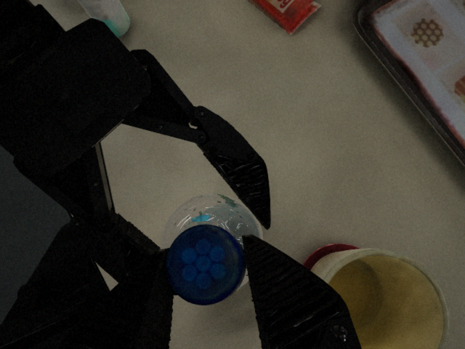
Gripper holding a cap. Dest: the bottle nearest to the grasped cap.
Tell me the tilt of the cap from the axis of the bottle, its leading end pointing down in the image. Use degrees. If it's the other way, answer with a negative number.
+5.7
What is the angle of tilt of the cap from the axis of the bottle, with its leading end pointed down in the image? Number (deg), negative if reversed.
+5.7
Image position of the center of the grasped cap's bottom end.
(210, 263)
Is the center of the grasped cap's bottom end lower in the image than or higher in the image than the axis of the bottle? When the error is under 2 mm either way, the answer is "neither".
Lower
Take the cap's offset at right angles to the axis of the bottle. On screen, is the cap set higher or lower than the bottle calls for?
lower
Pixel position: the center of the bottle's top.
(200, 247)
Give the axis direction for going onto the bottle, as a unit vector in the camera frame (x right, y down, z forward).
[0.07, 0.17, 0.98]
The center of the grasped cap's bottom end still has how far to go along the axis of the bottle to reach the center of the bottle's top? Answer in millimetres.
Unclear when looking along the axis: roughly 11 to 28 mm. A look from the side would settle it.
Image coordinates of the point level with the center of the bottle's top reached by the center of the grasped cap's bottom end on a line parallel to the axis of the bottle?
(214, 261)
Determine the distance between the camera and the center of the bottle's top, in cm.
16.1 cm
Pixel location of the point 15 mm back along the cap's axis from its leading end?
(204, 263)
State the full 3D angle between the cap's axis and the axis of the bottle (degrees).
5.8 deg
